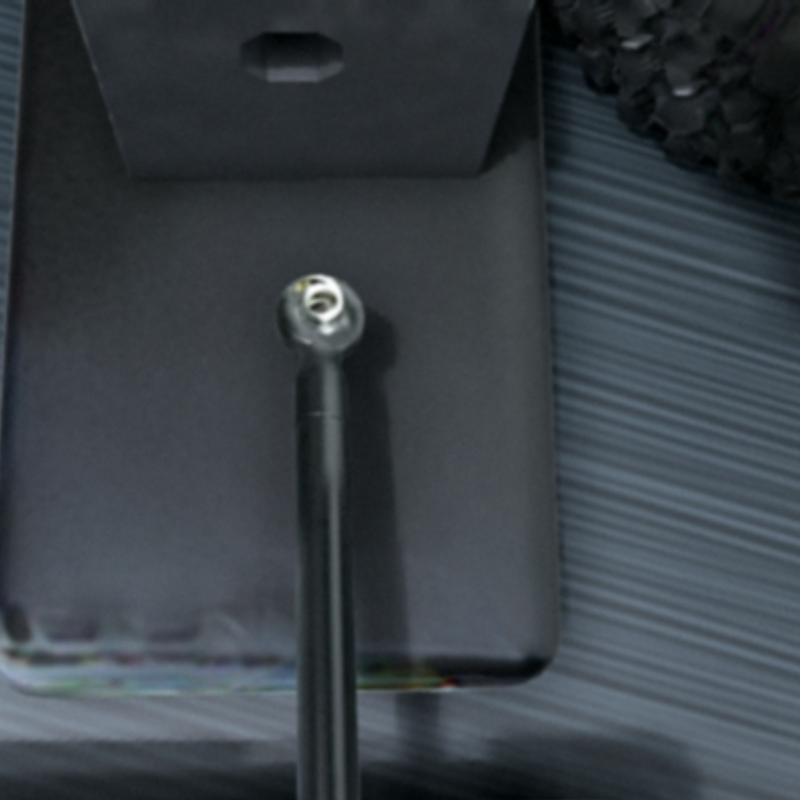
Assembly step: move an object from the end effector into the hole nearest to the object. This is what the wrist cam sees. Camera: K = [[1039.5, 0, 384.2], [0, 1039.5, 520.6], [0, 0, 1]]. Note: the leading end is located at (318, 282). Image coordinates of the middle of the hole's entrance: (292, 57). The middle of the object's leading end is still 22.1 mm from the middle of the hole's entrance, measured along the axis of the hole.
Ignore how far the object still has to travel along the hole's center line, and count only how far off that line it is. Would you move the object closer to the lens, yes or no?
Yes
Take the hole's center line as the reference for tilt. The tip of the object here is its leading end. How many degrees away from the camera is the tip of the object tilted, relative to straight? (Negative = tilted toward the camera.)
10.7°
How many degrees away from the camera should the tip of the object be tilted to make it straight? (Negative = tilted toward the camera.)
-10.7°
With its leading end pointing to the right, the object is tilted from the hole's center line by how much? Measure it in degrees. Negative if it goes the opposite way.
+0.2
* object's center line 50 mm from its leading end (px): (329, 733)
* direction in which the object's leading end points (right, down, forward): [-0.04, -0.93, 0.36]
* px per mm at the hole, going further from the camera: 5.8
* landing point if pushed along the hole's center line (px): (313, 102)
